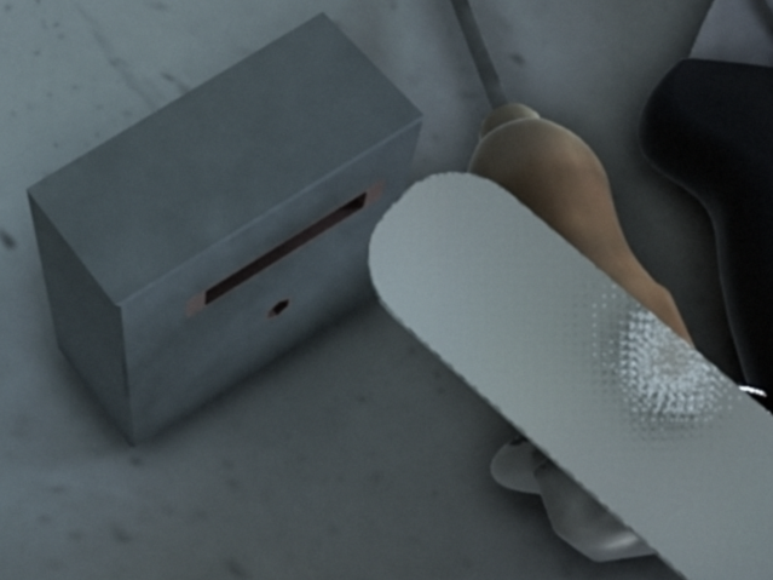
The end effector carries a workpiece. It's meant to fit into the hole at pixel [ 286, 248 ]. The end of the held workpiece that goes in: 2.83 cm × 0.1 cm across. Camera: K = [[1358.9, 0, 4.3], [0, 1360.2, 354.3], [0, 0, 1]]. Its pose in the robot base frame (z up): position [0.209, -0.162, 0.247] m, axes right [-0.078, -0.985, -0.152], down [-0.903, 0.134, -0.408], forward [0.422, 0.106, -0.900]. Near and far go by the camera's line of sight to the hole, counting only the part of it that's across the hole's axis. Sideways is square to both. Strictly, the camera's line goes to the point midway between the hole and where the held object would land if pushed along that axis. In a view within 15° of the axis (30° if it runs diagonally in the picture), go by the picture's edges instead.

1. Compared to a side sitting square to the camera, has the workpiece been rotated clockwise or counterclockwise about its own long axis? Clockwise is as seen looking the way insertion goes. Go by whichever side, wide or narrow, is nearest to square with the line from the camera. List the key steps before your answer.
Across its leading end, its midline runs from (361, 237) to (423, 170)
Square to the camera, that would run from (358, 240) to (427, 165)
So it's rolled about 26° clockwise
=> Clockwise
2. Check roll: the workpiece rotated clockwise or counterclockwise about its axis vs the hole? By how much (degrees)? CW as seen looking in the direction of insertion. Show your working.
Across its leading end, its midline runs from (361, 237) to (423, 170)
Matched to the hole, that would run from (361, 237) to (422, 170)
So it's rolled about 1° counterclockwise
=> 1° counterclockwise
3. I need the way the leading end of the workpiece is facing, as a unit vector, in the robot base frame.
[0.72, 0.64, 0.27]
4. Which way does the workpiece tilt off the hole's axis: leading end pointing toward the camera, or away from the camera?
Toward
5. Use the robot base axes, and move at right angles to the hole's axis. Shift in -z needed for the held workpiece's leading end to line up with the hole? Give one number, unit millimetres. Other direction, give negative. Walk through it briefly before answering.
Move right ≈ -17.0 mm, along [0.43, -0.83, 0.37]
Move away from the camera ≈ 4.6 mm, along [0.17, -0.33, -0.93]
z: -17.0 × 0.37 + 4.6 × -0.93 = -10.6 mm
=> 10.6
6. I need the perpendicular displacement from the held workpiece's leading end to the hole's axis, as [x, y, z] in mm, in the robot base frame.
[-6.5, 12.6, -10.5]
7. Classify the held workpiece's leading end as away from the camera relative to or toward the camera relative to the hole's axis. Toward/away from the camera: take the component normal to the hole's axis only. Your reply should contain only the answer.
Toward
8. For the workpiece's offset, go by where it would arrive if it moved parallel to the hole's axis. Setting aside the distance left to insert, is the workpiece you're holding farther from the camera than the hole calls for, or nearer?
Nearer
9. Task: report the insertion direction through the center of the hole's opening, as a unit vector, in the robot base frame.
[0.89, 0.46, 0.00]
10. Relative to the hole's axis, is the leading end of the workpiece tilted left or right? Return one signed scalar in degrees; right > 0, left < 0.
-7
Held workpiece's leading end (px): (392, 203)
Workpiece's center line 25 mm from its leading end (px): (516, 310)
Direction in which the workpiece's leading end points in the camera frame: [-0.73, -0.67, 0.13]
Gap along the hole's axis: 7.8 mm
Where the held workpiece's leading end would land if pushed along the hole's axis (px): (361, 169)
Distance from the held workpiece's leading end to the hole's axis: 17.6 mm
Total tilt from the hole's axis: 21°
